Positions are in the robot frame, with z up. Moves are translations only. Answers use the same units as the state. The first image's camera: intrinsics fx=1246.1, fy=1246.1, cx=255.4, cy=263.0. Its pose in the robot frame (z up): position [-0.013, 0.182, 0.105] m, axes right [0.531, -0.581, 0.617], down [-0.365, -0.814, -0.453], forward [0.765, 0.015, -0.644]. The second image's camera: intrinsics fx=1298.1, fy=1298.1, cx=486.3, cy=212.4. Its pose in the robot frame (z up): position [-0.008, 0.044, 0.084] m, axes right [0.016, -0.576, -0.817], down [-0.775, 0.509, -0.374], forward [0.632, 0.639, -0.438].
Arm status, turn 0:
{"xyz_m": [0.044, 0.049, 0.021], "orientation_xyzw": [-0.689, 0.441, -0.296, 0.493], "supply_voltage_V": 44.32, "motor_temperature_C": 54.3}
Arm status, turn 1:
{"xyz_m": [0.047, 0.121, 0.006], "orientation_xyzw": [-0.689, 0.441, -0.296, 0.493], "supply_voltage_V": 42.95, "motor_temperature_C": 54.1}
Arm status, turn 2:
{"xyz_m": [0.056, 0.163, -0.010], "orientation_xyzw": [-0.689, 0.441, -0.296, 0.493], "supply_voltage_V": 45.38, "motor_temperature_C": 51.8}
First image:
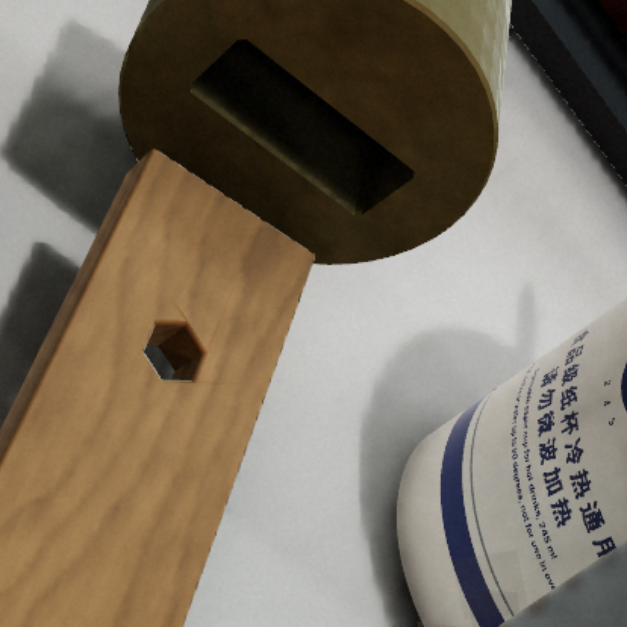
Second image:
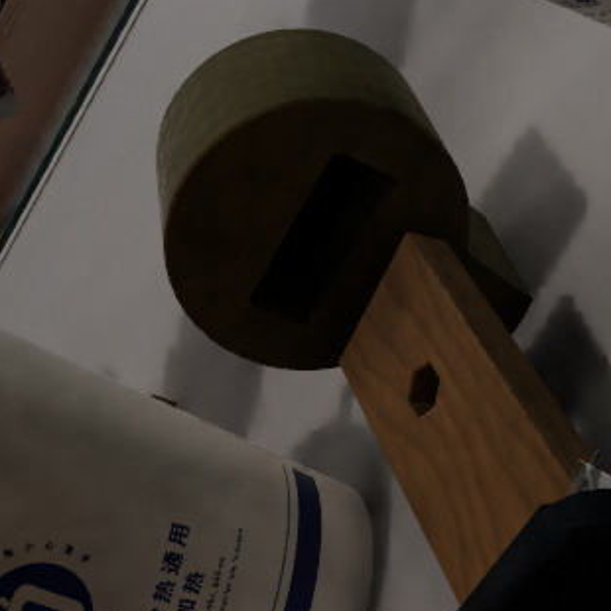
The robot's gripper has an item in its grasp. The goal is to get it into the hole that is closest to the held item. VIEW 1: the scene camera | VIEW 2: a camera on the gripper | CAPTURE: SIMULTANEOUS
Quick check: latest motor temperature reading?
51.8 C
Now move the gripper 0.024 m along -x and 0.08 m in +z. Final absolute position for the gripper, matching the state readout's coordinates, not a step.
[0.032, 0.163, 0.070]
